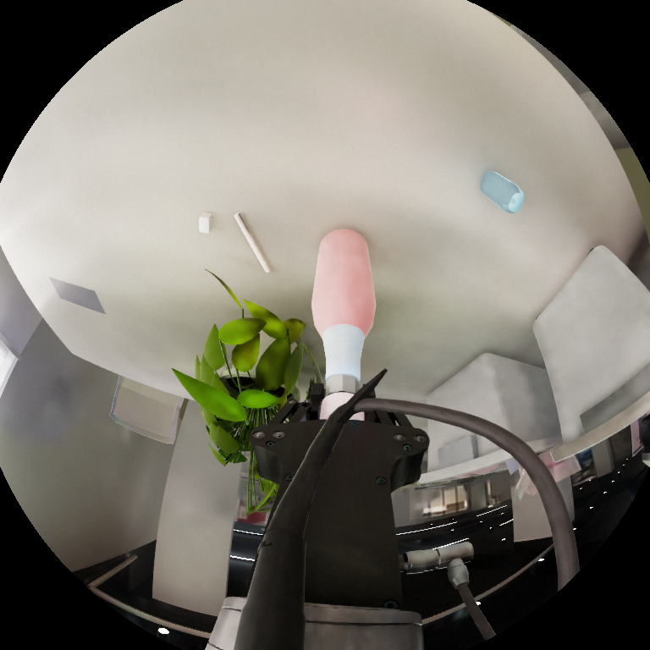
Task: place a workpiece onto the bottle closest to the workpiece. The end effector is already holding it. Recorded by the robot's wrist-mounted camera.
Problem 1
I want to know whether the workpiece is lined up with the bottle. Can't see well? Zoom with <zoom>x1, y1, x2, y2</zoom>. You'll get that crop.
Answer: <zoom>300, 350, 400, 450</zoom>
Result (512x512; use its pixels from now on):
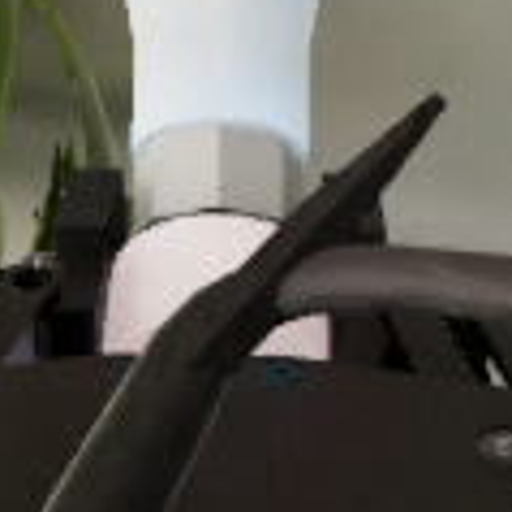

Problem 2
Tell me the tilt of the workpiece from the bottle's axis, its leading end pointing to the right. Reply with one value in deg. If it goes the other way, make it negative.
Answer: 1

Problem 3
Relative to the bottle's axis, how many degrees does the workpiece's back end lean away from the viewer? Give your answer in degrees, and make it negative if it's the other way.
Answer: -15

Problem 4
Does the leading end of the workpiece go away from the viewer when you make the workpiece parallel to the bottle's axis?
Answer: No
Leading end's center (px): [219, 284]
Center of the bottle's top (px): [217, 243]
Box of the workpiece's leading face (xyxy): [111, 215, 327, 344]
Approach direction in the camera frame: [0.06, -0.76, 0.65]
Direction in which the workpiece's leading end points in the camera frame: [0.08, -0.56, 0.82]
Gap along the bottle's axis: 0.0070 m
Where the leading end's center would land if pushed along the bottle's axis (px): [220, 238]
